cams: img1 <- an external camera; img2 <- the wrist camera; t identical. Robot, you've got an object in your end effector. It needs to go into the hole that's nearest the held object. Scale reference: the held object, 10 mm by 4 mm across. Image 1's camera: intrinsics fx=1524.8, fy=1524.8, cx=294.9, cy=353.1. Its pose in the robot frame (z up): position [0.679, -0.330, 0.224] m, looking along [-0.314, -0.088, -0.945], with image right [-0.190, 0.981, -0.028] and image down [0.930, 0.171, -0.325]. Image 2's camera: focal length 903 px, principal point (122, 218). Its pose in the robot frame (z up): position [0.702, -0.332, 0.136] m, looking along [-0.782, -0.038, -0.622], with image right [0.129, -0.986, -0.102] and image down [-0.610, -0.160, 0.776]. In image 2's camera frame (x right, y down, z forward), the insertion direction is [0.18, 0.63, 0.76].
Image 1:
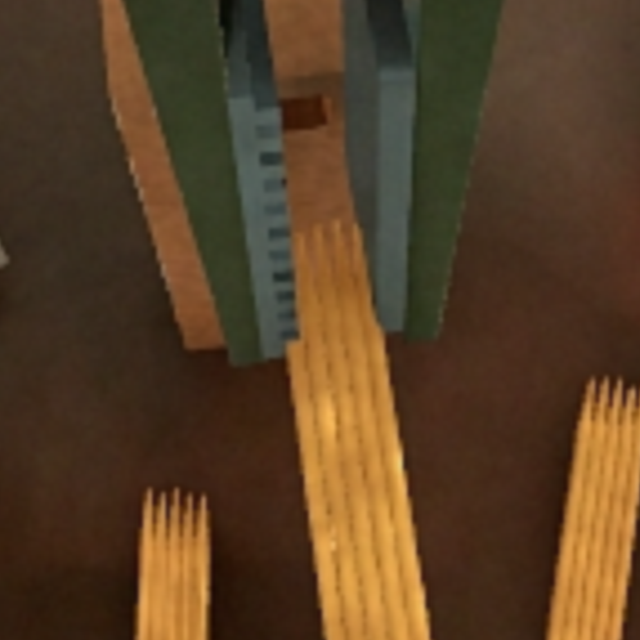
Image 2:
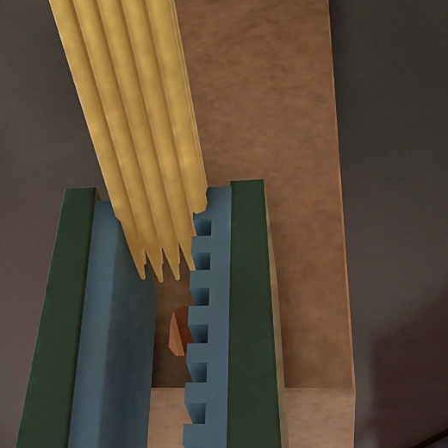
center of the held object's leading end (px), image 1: (316, 225)
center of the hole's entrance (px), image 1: (267, 118)
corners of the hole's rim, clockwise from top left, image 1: (203, 109), (328, 94), (329, 126), (209, 141)
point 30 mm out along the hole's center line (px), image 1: (300, 374)
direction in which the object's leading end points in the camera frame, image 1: [-0.13, -0.94, 0.33]
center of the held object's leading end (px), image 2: (179, 274)
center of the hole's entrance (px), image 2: (221, 330)
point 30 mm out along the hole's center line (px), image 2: (194, 176)
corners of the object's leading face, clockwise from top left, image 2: (143, 266), (216, 263), (215, 282), (141, 285)
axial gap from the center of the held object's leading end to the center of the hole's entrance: 13.9 mm
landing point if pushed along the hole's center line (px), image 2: (192, 336)
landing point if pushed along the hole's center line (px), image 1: (301, 110)
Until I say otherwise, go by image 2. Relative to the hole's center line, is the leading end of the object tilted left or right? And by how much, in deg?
right, 1°
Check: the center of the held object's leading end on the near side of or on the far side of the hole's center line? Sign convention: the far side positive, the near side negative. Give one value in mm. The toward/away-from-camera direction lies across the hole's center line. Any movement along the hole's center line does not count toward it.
-0.1
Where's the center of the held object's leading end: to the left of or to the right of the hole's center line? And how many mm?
left, 3.8 mm
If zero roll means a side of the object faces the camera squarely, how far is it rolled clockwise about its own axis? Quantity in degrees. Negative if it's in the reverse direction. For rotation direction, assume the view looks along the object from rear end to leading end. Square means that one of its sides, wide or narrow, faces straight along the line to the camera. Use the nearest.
14
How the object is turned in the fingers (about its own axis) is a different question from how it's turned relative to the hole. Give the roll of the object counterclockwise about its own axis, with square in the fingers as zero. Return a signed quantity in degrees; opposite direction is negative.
1
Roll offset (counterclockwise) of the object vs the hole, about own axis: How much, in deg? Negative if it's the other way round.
1
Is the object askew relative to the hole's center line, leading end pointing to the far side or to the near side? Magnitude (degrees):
0°
